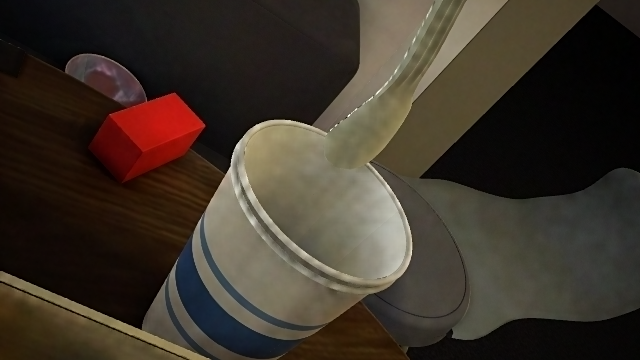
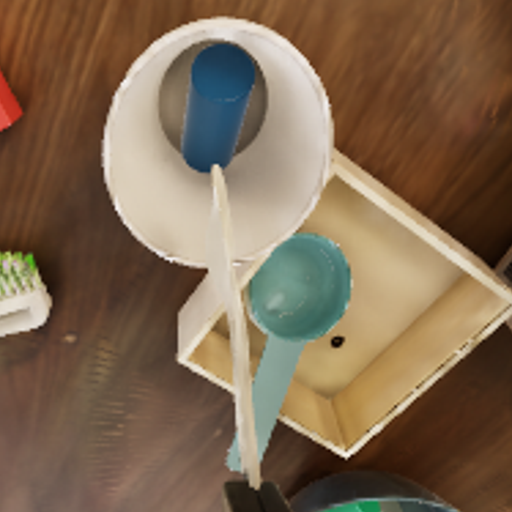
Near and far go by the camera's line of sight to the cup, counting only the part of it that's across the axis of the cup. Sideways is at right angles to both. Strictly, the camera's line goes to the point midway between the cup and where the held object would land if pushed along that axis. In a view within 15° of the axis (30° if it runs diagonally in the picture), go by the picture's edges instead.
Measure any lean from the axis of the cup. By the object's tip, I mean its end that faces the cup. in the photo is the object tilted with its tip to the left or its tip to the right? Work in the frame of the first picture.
right
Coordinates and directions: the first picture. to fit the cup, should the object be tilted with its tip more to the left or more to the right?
left
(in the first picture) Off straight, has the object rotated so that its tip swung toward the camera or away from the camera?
Away from the camera
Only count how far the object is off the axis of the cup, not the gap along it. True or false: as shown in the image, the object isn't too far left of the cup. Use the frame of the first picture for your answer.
False
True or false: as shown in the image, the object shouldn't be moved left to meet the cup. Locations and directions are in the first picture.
True
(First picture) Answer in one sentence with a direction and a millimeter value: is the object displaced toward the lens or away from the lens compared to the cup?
It is displaced 3.7 mm toward the lens.
